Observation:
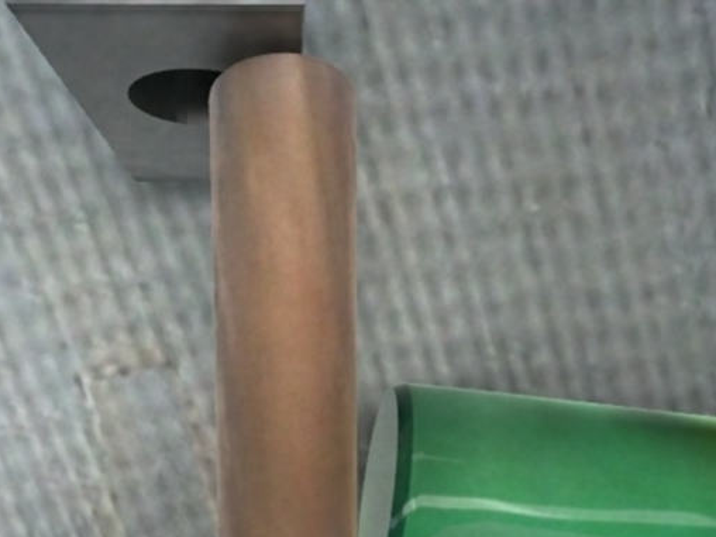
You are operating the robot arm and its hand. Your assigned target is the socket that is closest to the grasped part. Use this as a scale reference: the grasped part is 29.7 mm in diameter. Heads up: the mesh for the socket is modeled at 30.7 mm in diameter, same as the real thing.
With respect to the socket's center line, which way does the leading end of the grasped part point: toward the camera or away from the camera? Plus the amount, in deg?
Away, 7°
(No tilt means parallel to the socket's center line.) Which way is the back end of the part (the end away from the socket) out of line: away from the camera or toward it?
Toward it
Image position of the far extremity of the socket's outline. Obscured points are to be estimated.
[203, 126]
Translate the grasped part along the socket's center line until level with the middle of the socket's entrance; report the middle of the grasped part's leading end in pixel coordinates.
[282, 75]
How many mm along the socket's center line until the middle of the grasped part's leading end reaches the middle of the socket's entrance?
3.1 mm
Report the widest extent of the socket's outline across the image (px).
141 px
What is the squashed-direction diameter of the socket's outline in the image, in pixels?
56 px
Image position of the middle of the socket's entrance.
[199, 99]
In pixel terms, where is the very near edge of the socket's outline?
[194, 67]
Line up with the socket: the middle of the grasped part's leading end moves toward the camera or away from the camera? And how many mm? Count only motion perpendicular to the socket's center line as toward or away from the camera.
Away, 13.4 mm
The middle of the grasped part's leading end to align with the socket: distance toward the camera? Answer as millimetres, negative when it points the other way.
-13.4
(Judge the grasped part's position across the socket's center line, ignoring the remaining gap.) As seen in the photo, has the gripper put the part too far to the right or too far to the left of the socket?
It has put it too far to the right.
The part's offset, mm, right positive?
17.7 mm
